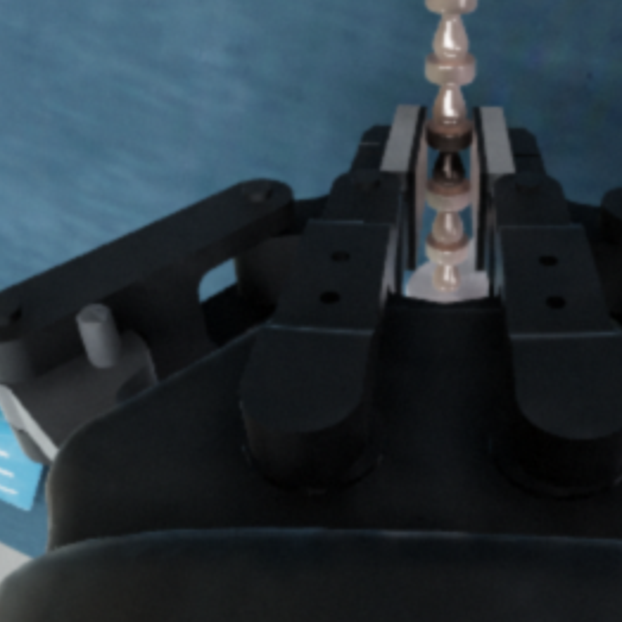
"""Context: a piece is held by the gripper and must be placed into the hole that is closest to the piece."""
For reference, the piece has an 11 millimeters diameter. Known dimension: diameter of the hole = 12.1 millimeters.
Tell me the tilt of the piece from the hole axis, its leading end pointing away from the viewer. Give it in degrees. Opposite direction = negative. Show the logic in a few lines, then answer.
If it were straight, the piece would be seen about 54° from end-on
It's seen about 50° from end-on
Its back end leans 54 - 50 = 4° toward the viewer, so its leading end points away from the viewer
Answer: 4
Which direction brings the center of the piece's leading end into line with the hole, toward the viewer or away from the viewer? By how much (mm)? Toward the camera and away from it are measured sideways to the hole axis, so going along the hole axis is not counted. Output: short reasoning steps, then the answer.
Leading end at [446, 287], hole at [471, 287]
Gap along the axis ≈ 1.2 mm
Pushed straight in, it lands at [446, 290]
Its miss has a component of 4.3 px toward the viewer
Scale that way ≈ 2.23 px/mm
Offset = 4.3 / 2.23 = 1.9 mm
Answer: 1.9 mm away
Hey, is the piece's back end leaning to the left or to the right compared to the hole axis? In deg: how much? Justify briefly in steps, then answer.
Leading end at [446, 287]
50 mm back along its center line: [449, 115]
If it were straight, that would be at [449, 109]
The difference has a component of 0.6 px to the right
At about 4.41 px/mm, that's 0.6 / 4.41 = 0.1 mm
Its back end leans asin(0.1 / 50) = 0° that way
Answer: 0°
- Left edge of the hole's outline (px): [448, 286]
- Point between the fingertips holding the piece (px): [449, 157]
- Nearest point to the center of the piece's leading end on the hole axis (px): [471, 283]
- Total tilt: 3°
